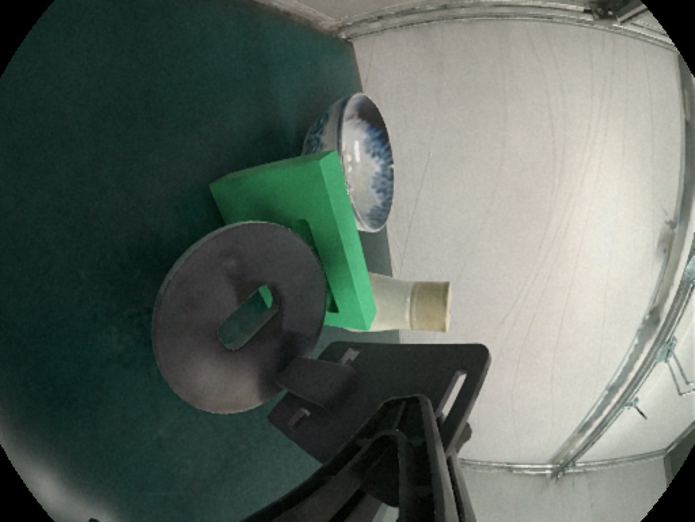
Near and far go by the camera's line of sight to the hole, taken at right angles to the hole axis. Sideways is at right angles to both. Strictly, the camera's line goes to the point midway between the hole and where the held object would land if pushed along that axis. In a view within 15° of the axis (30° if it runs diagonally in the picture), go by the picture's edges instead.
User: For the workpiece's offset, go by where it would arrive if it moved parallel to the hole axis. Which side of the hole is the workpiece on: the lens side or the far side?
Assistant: the lens side

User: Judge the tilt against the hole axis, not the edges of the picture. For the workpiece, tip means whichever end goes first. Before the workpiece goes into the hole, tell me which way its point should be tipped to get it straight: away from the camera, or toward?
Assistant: Away

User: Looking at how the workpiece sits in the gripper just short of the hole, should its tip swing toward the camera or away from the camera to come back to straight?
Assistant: Its tip should swing 11° away from the camera.

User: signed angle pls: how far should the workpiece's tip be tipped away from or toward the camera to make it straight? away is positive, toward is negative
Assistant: +11°

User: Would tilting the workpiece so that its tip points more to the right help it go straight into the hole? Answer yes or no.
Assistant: no

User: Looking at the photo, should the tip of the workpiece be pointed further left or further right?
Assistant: It should be pointed further left.
